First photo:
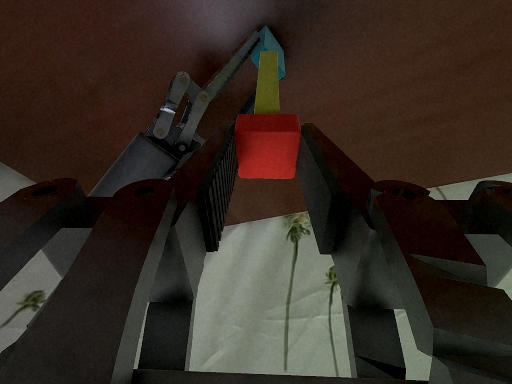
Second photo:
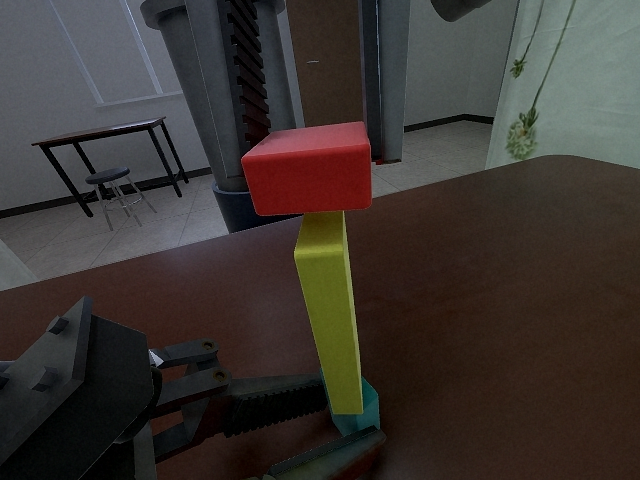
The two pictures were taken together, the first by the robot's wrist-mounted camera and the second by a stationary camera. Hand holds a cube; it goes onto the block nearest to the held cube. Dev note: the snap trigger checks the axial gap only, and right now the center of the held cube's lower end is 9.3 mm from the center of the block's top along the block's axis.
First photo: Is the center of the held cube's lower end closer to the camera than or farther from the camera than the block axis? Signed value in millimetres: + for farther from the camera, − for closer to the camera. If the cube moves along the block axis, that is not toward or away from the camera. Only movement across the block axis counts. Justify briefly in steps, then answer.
The first photo: leading end at [266, 138], block at [267, 133]
The second photo: leading end at [318, 190], block at [321, 224]
Let g be the gap along the axis, d the offset away from the first photo's camera, and s the offset to the right in the first photo
s ≈ 0.0 mm
In the first photo it looks 2.6 mm out along the axis: 0.57 g + 0.82 d = 2.6
In the second photo it looks 9.8 mm out along the axis: 0.88 g - 0.48 d - 0.08 s = 9.8
Solving: g = 9.3 mm, d = -3.3 mm
Answer: -3.3
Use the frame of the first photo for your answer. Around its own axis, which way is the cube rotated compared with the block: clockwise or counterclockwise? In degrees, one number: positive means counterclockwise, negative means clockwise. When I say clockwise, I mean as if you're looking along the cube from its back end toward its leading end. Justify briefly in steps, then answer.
Across its leading end, its midline runs from [238, 138] to [295, 139]
Matched to the block, that would run from [238, 139] to [295, 138]
So it's rolled about 2° clockwise
Answer: -2
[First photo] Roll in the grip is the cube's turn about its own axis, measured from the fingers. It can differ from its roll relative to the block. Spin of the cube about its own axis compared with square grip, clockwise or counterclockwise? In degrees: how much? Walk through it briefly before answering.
Across its leading end, its midline runs from [238, 138] to [295, 139]
Square in the fingers, that would run from [238, 139] to [295, 138]
So it's rolled about 1° clockwise
Answer: clockwise, 1 degree
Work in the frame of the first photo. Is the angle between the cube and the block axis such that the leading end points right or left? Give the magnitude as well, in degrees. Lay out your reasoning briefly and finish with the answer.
Leading end at [266, 138]
10 mm back along its center line: [266, 151]
If it were straight, that would be at [266, 151]
The difference has a component of 0.2 px right
At about 2.02 px/mm, that's 0.2 / 2.02 = 0.1 mm
Its back end leans asin(0.1 / 10) = 1° that way, so its leading end points left
Answer: left, 1 degree
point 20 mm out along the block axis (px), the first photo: [266, 157]
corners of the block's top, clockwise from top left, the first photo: [253, 111], [279, 110], [278, 153], [256, 153]
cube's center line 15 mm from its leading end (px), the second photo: [310, 137]
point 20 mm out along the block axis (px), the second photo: [311, 157]
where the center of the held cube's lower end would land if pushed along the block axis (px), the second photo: [322, 218]
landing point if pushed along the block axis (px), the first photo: [267, 128]
